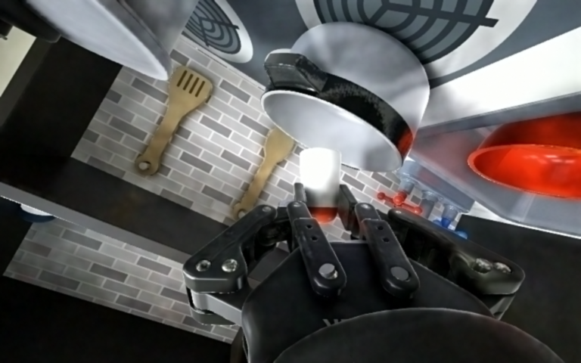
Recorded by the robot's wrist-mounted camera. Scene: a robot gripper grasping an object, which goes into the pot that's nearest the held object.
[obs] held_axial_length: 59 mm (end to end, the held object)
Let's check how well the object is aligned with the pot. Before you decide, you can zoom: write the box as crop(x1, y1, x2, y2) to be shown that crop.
crop(230, 20, 510, 300)
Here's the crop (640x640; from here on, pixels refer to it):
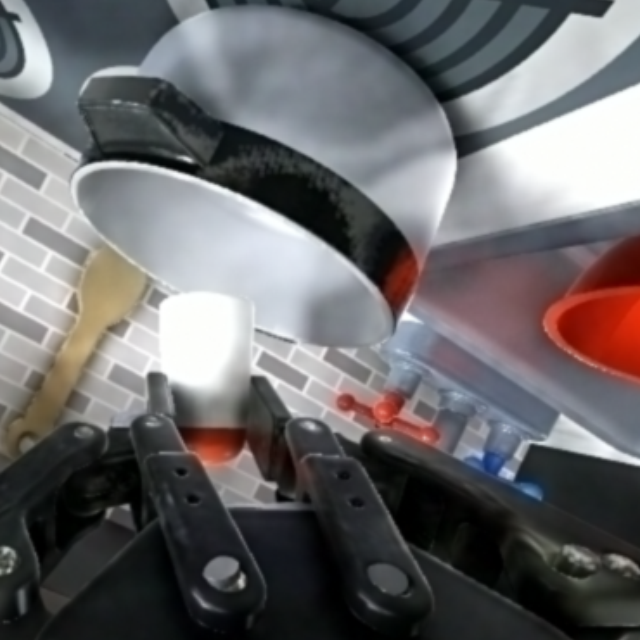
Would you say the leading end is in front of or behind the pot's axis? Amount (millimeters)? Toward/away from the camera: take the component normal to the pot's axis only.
in front, 1.3 mm
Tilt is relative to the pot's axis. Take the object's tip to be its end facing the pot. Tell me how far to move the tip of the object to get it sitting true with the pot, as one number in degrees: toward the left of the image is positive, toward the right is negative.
-26°
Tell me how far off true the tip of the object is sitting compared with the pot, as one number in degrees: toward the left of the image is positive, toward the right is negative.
26°
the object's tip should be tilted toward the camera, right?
yes
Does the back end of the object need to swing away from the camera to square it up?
Yes
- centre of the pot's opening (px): (218, 272)
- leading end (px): (206, 302)
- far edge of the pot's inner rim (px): (202, 304)
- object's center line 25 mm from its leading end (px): (205, 370)
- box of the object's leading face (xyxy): [160, 289, 253, 313]
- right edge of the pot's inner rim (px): (364, 344)
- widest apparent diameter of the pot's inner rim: 337 px
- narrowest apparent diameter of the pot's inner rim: 108 px
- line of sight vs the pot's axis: 73°
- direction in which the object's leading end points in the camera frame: [0.03, -0.99, 0.11]
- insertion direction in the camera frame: [0.46, -0.89, 0.04]
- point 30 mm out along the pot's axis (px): (182, 344)
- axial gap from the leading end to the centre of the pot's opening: 12.6 mm
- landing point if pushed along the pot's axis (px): (221, 272)
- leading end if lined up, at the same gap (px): (203, 302)
